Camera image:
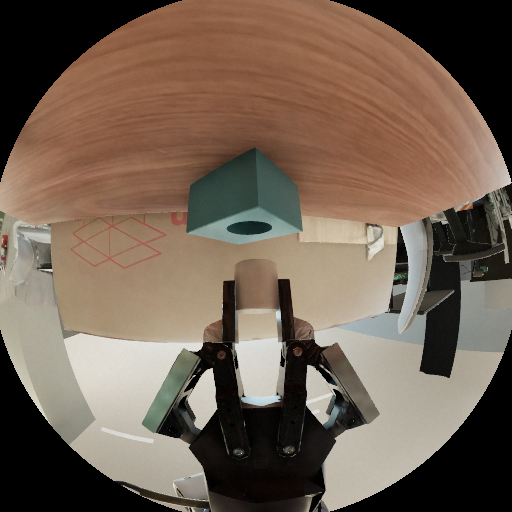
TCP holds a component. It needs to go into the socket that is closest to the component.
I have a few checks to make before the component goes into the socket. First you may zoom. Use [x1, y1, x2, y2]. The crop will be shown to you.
[170, 190, 320, 340]
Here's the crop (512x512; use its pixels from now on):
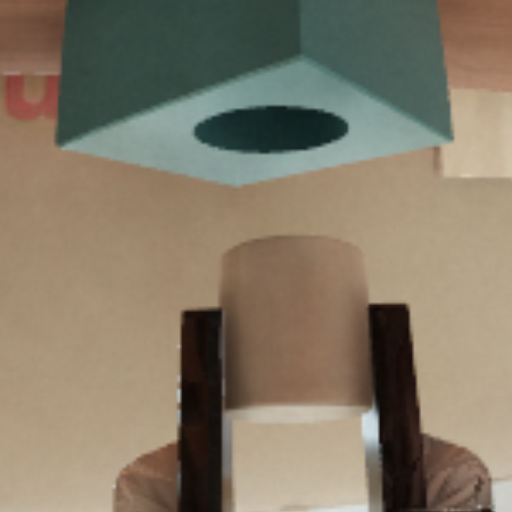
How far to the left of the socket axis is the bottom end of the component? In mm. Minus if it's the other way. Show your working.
Leading end at (292, 262), socket at (271, 132)
Gap along the axis ≈ 25.1 mm
Pushed straight in, it lands at (287, 137)
Its miss has a component of 16.3 px to the right
Scale that way ≈ 5.05 px/mm
Offset = 16.3 / 5.05 = 3.2 mm
So: -3.2
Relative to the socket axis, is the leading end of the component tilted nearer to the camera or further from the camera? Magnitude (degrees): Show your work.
If it were straight, the component would be seen about 85° from end-on
It's seen about 70° from end-on
Its tail end leans 85 - 70 = 15° nearer to the camera, so its leading end points further from the camera
So: further, 15 degrees
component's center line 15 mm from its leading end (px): (295, 337)
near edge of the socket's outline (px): (269, 106)
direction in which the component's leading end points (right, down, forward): [-0.03, -0.92, 0.40]
